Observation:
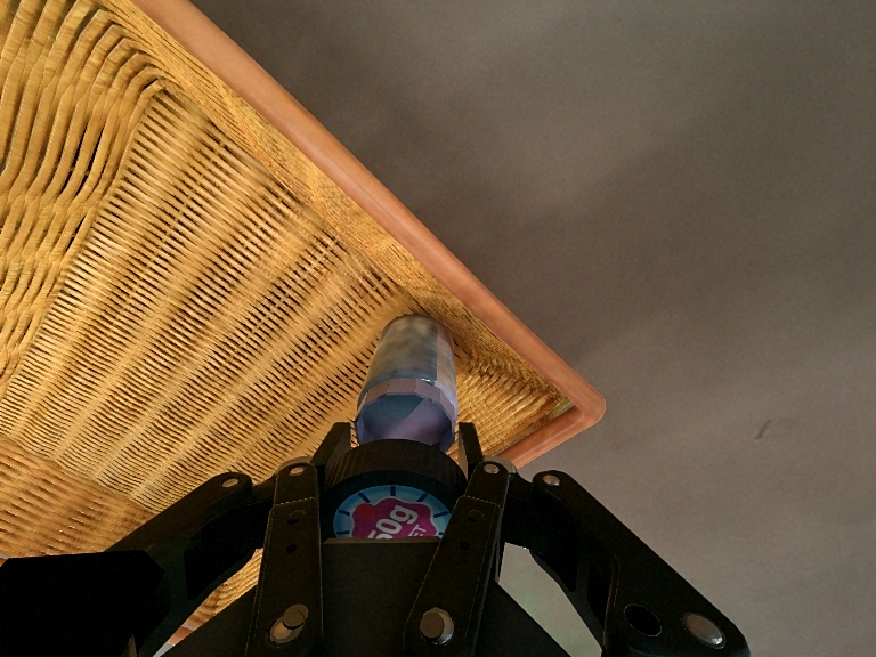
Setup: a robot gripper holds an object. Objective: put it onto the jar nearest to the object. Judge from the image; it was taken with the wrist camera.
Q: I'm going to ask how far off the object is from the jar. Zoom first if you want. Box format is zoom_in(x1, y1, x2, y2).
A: zoom_in(300, 380, 520, 600)
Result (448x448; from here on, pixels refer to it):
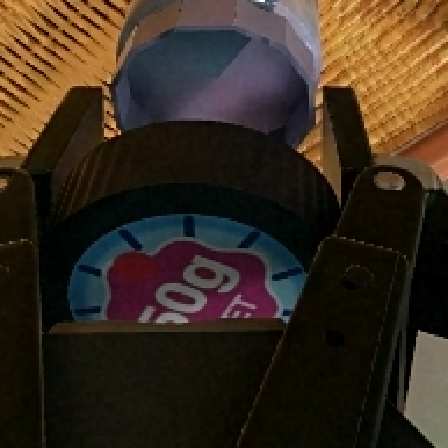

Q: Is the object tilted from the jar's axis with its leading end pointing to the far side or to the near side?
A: far side

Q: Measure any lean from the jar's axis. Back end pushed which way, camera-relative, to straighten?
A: Away from the camera.

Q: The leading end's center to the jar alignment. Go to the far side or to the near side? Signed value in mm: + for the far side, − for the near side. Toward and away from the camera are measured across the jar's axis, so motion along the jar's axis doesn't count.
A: -0.5
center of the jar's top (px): [213, 107]
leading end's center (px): [198, 230]
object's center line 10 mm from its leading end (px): [192, 282]
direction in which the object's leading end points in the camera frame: [-0.01, -0.40, 0.92]
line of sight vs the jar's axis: 44.9°
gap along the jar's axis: 29.6 mm
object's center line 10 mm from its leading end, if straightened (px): [191, 284]
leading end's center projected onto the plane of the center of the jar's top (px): [215, 109]
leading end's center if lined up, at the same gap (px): [197, 228]
